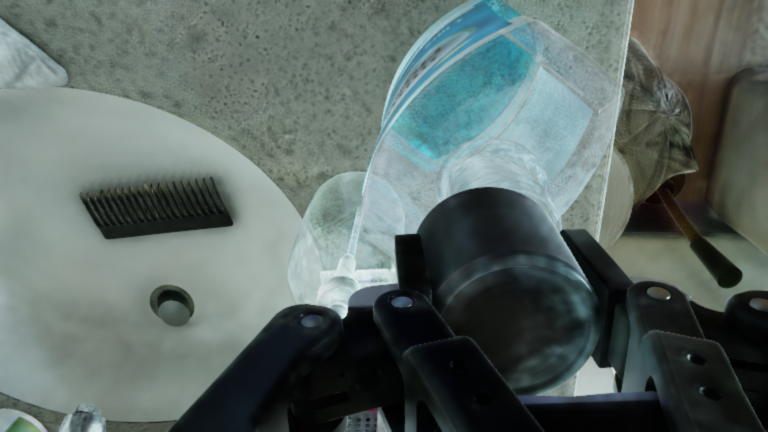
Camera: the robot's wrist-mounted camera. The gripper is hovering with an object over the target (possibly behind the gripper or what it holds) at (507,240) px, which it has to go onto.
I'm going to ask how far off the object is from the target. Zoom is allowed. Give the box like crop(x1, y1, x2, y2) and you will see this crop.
crop(340, 140, 620, 420)
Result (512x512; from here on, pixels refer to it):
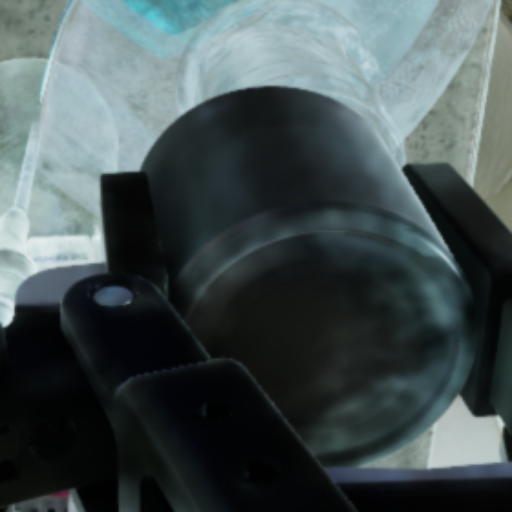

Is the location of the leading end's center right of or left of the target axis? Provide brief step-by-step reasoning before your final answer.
Leading end at (264, 205), target at (305, 183)
Gap along the axis ≈ 14.6 mm
Pushed straight on, it lands at (255, 165)
Its miss has a component of 43.3 px left
Scale that way ≈ 5.82 px/mm
Offset = 43.3 / 5.82 = 7.4 mm
So: left

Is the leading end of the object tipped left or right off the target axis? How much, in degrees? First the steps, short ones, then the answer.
Leading end at (264, 205)
30 mm back along its center line: (302, 302)
If it were straight, that would be at (288, 307)
The difference has a component of 15.0 px right
At about 7.42 px/mm, that's 15.0 / 7.42 = 2.0 mm
Its tail end leans asin(2.0 / 30) = 4° that way, so its leading end points left
So: left, 4°

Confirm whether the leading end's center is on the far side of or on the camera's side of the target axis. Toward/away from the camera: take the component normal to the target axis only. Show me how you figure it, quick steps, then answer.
Leading end at (264, 205), target at (305, 183)
Gap along the axis ≈ 14.6 mm
Pushed straight on, it lands at (255, 165)
Its miss has a component of 29.4 px towards the camera
Scale that way ≈ 5.13 px/mm
Offset = 29.4 / 5.13 = 5.7 mm
So: camera's side

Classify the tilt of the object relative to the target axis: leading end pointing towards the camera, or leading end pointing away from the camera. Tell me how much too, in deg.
0°

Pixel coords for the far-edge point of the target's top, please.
(327, 266)

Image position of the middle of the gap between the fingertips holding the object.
(267, 218)

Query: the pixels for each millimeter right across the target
5.8

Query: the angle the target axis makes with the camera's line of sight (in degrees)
28°
